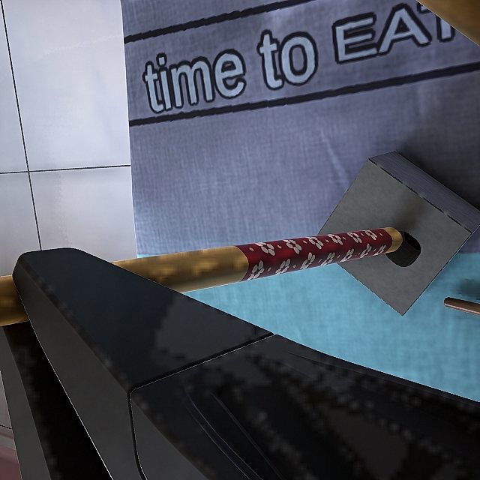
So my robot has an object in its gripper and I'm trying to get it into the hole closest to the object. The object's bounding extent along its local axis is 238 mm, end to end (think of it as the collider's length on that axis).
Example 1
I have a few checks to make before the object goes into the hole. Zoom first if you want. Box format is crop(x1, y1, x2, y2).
crop(330, 180, 450, 300)
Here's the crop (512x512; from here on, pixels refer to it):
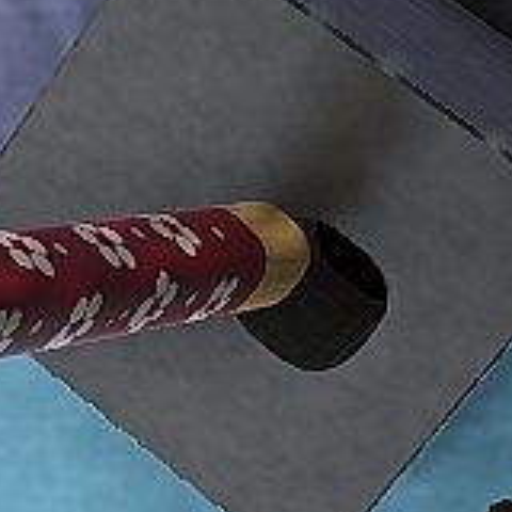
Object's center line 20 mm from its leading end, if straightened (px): (185, 309)
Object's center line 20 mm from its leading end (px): (150, 271)
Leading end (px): (266, 253)
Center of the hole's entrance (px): (308, 295)
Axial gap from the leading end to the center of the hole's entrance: 0.0032 m

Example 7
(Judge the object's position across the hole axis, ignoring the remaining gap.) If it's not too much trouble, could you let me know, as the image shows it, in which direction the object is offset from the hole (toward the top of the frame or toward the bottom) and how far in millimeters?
Toward the top of the frame, 3.8 mm

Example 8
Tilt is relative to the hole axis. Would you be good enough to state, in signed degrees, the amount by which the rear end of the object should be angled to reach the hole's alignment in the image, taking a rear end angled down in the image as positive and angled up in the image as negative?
+7°

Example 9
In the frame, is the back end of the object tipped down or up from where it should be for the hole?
up
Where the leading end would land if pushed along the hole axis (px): (277, 244)
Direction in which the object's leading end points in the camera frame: [0.63, -0.07, 0.77]
